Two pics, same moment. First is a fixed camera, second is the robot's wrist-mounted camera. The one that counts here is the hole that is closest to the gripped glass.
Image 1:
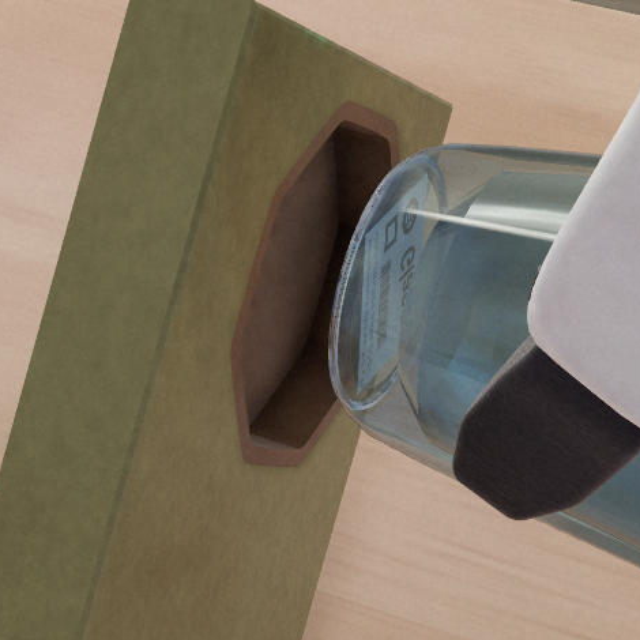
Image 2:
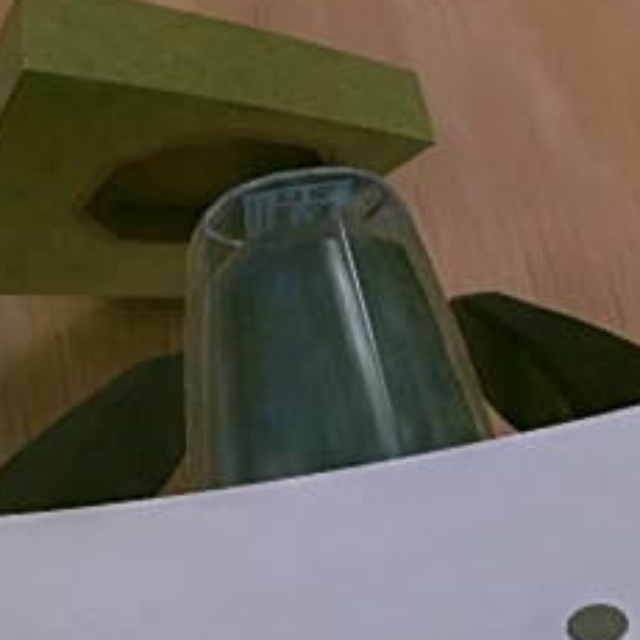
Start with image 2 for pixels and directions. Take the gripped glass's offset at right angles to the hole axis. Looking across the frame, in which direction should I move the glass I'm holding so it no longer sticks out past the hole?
To the left.
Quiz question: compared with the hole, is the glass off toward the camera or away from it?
Away from it
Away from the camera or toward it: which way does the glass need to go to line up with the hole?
toward
